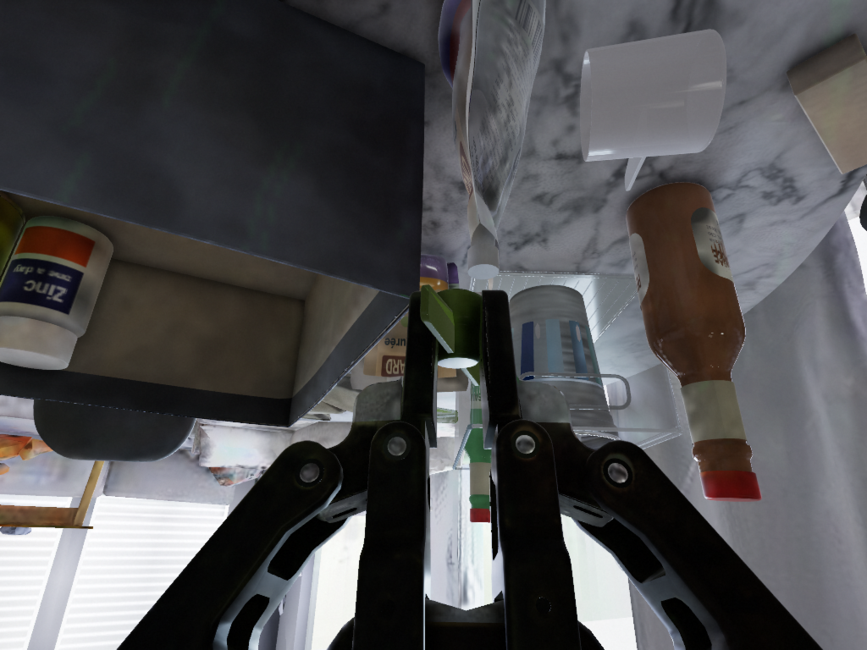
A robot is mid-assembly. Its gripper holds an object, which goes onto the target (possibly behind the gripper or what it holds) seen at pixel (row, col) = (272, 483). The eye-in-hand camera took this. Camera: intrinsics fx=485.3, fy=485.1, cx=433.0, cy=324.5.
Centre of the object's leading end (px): (455, 297)
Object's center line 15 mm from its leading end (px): (455, 345)
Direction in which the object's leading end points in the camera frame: [0.01, -0.93, 0.36]
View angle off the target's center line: 61 degrees
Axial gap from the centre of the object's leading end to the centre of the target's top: 10.7 mm
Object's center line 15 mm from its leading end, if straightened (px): (455, 344)
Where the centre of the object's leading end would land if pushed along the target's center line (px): (455, 266)
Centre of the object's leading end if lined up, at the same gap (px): (484, 303)
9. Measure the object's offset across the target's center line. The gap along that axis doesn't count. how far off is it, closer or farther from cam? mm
closer, 3.9 mm
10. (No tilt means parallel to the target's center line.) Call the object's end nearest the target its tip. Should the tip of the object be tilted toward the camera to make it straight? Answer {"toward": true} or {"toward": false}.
{"toward": false}
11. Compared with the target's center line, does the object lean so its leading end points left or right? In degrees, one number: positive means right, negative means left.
-1
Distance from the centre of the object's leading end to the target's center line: 9.5 mm
